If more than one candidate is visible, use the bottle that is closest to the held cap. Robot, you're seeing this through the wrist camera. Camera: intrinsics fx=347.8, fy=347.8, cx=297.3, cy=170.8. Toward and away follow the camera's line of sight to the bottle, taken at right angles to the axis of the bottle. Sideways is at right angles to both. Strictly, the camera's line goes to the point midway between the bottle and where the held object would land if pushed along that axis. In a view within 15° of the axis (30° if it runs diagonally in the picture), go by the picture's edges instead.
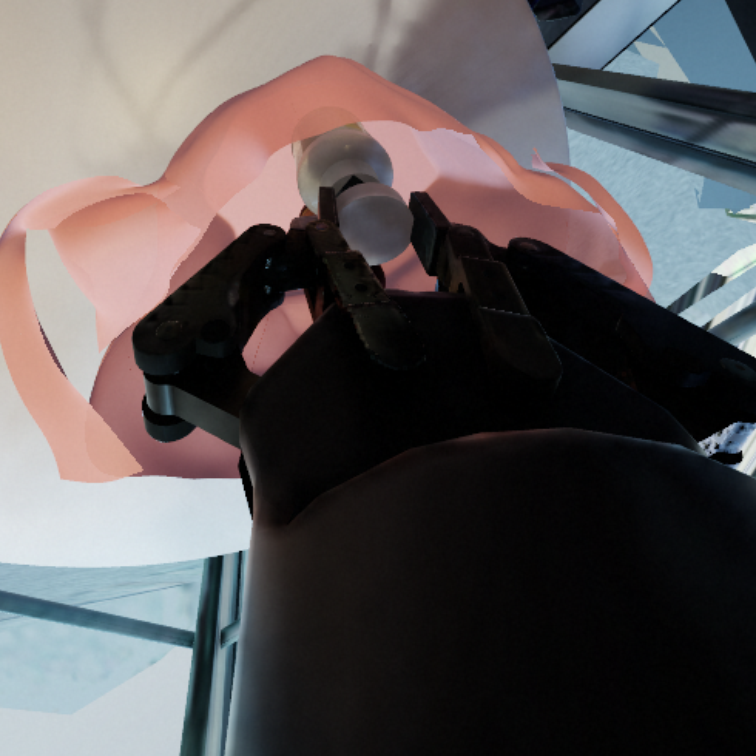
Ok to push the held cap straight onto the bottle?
Not yet. Swing the held cap's tail end 3° right, pivoting on its leading end. Move the held cap 6.4 mm to the near side. Then guide it straight on.
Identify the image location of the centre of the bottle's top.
[355, 201]
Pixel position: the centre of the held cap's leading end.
[367, 218]
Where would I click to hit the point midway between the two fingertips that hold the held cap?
[369, 207]
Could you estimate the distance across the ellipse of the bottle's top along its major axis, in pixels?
61 px
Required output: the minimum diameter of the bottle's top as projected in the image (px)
52 px
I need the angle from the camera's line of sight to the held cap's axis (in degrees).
35°
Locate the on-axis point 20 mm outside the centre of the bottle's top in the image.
[365, 222]
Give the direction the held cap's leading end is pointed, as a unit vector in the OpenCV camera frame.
[-0.03, -0.42, 0.91]
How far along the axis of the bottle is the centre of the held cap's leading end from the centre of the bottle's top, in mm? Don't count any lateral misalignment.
8.3 mm
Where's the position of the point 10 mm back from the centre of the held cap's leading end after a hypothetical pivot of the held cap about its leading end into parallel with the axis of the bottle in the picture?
[372, 229]
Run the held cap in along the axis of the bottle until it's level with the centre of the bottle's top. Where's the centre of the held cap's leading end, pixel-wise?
[363, 209]
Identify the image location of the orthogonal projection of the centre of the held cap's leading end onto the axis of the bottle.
[359, 209]
